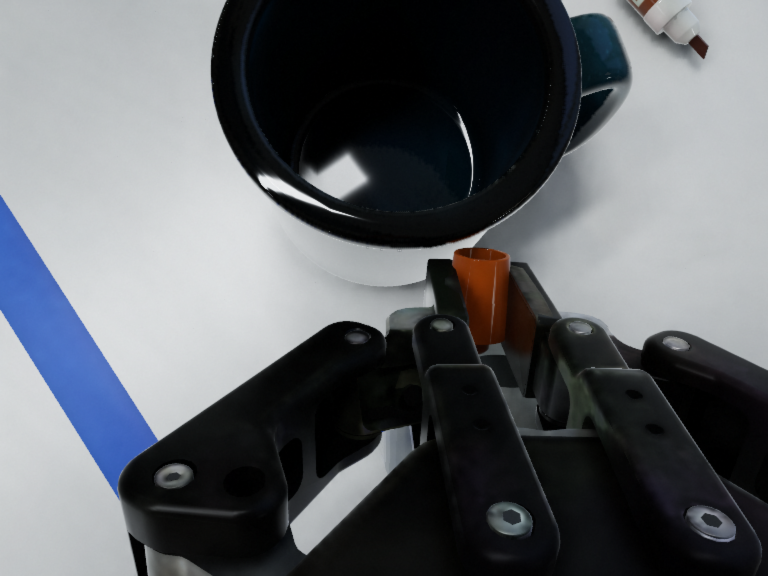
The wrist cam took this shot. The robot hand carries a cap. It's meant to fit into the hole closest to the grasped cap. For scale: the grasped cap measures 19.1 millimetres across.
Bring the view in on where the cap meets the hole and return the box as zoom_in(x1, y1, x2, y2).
zoom_in(280, 200, 550, 470)
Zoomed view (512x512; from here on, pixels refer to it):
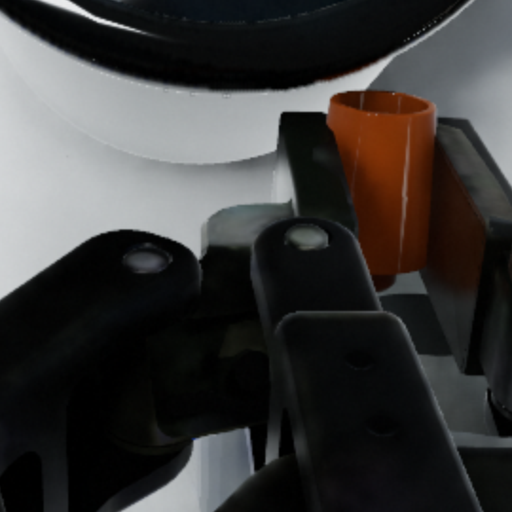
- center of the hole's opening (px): x=423, y=322
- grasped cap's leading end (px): x=364, y=284
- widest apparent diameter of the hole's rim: 144 px
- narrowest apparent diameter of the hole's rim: 60 px
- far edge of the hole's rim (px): x=424, y=294
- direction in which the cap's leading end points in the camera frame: [-0.05, 0.95, 0.30]
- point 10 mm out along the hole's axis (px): x=429, y=262
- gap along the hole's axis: 7 mm
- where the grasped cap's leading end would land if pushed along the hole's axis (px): x=361, y=323
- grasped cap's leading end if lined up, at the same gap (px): x=427, y=283
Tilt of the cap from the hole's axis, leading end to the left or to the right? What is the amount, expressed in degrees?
1° left
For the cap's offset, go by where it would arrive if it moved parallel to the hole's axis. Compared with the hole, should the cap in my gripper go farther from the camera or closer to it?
It should go farther from the camera.
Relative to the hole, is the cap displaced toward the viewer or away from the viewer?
Toward the viewer
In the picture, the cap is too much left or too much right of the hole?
Too much left
